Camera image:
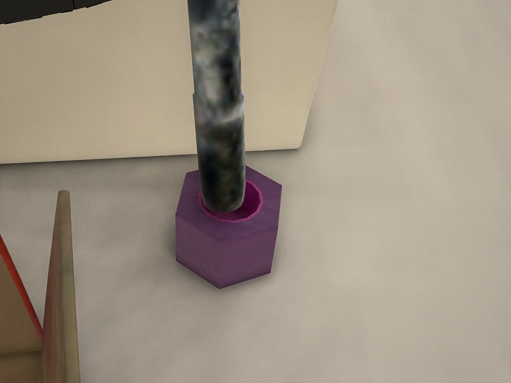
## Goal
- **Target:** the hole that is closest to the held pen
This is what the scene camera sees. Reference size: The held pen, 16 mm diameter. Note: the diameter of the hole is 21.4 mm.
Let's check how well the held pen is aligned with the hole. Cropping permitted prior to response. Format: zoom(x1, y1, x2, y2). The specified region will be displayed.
zoom(90, 30, 340, 280)
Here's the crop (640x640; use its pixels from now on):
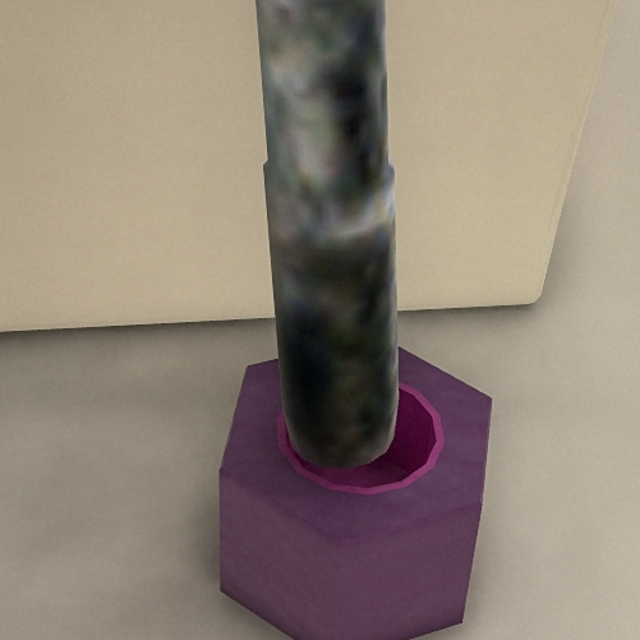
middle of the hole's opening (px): (360,430)
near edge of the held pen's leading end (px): (338,474)
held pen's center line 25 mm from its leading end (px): (334,289)
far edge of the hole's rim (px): (364,378)
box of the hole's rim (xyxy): [284, 377, 436, 487]
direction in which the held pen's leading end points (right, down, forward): [0.00, 0.78, 0.62]
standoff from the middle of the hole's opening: 1.2 mm
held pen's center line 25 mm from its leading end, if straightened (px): (351,303)
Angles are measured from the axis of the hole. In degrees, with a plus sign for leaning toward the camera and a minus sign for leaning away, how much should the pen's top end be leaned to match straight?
+7°
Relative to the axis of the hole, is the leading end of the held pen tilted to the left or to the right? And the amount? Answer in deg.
5° right
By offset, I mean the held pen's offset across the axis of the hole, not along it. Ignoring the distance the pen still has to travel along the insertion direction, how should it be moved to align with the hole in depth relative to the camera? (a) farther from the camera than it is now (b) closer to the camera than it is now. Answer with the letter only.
a
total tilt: 9°
